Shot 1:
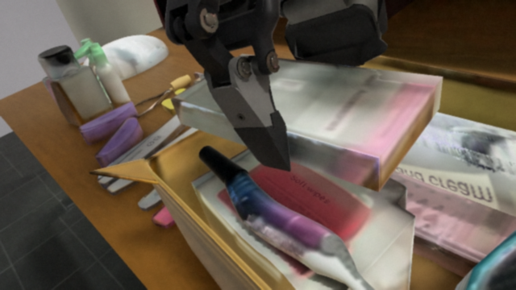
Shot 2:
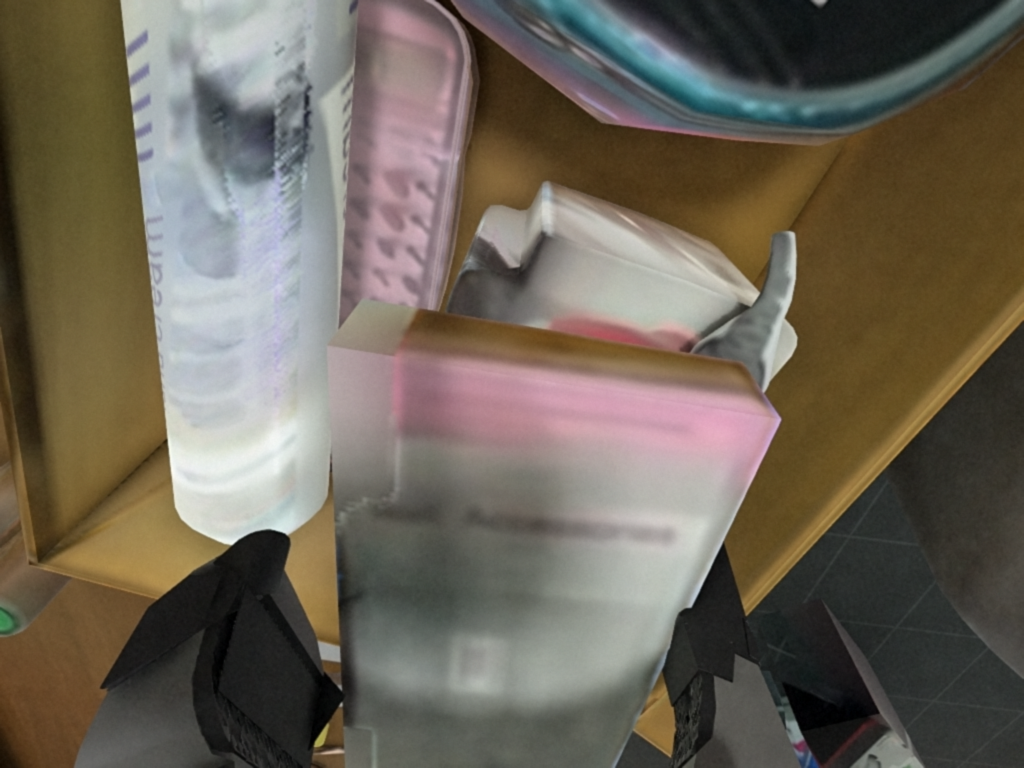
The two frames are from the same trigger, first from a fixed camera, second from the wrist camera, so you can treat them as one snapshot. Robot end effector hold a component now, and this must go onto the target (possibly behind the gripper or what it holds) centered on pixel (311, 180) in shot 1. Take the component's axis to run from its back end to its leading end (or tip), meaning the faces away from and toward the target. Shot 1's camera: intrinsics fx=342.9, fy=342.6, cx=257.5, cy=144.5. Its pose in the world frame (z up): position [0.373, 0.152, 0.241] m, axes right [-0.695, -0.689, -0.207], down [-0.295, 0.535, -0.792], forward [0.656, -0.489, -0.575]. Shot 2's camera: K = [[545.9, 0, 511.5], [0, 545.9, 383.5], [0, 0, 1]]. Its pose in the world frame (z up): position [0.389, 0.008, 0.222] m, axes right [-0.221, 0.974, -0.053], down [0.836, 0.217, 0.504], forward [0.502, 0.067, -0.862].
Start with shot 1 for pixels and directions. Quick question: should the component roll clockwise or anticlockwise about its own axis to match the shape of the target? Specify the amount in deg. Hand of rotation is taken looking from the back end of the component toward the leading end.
13° clockwise
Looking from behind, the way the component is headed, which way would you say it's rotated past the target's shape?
Counterclockwise.
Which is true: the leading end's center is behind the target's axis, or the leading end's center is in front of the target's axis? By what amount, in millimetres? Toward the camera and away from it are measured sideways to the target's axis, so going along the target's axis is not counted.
1.8 mm behind
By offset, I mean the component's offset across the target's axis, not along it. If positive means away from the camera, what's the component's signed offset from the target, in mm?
+1.8 mm
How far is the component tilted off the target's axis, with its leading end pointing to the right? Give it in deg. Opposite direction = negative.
0
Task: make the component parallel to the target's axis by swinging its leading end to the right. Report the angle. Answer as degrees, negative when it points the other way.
0
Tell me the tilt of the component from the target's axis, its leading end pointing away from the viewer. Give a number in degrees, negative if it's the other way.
0
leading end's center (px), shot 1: [294, 116]
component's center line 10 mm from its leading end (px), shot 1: [292, 102]
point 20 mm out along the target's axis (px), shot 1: [307, 158]
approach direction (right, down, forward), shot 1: [0.21, 0.79, 0.58]
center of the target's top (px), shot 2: [513, 444]
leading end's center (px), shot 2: [504, 583]
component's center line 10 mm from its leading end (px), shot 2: [501, 618]
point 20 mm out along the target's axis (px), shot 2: [510, 485]
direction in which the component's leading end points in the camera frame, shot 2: [0.04, -0.51, 0.86]
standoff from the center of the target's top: 51.9 mm
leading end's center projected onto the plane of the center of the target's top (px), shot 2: [514, 454]
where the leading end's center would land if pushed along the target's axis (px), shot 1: [305, 179]
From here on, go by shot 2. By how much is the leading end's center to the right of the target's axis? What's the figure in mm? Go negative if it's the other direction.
0.5
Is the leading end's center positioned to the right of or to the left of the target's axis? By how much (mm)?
0.5 mm right
